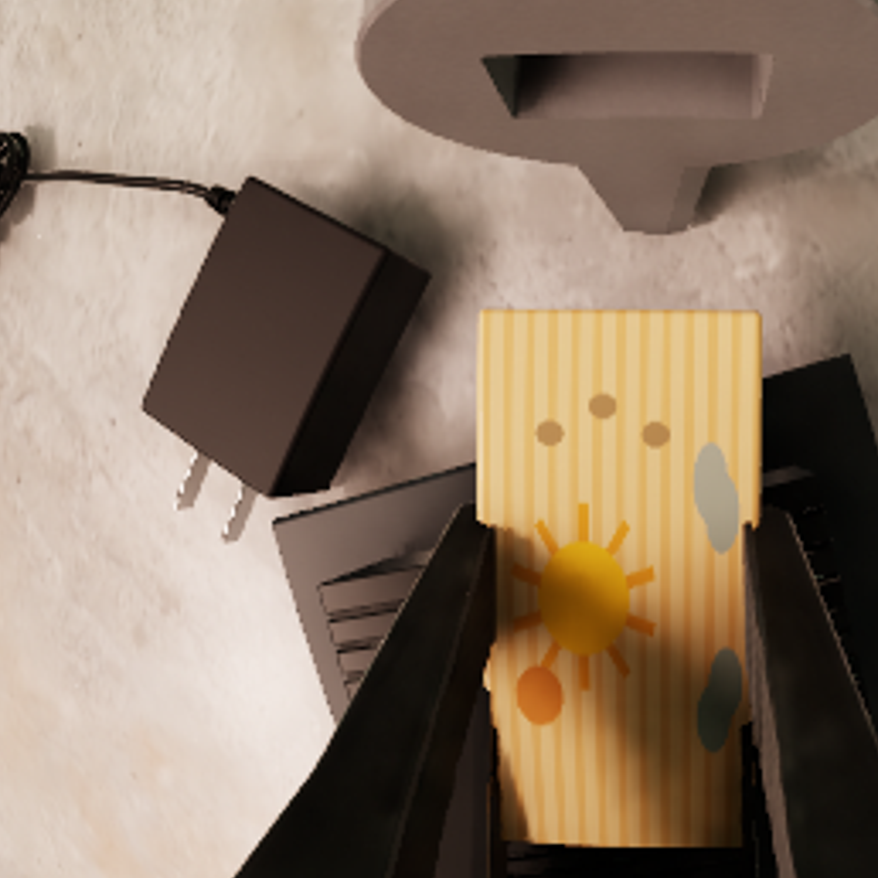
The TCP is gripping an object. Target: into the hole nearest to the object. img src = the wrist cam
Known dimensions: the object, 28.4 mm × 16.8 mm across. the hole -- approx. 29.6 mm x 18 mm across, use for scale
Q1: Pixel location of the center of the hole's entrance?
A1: (630, 87)
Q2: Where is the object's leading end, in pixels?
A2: (624, 315)
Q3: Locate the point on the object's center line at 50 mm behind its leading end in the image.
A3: (624, 753)
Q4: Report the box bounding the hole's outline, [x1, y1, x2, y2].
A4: [479, 53, 775, 119]
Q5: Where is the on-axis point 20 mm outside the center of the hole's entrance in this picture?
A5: (626, 266)
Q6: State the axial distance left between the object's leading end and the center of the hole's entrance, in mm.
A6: 24 mm
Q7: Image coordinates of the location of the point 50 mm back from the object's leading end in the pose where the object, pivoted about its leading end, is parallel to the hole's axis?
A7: (625, 763)
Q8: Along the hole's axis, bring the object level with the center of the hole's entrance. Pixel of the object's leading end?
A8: (629, 103)
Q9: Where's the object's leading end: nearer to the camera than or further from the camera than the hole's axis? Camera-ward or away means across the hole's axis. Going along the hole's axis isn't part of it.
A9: Further
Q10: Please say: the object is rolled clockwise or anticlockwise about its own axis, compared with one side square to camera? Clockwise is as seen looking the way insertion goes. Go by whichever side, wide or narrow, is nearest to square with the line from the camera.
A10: Anticlockwise
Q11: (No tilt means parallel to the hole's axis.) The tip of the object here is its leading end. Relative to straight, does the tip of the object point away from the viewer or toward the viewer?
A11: toward
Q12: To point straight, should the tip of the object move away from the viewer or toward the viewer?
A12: away
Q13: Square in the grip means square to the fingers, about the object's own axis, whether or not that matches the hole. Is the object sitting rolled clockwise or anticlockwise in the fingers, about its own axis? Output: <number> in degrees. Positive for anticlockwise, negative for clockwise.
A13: 0
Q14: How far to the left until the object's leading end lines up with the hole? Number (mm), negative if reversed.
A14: 0
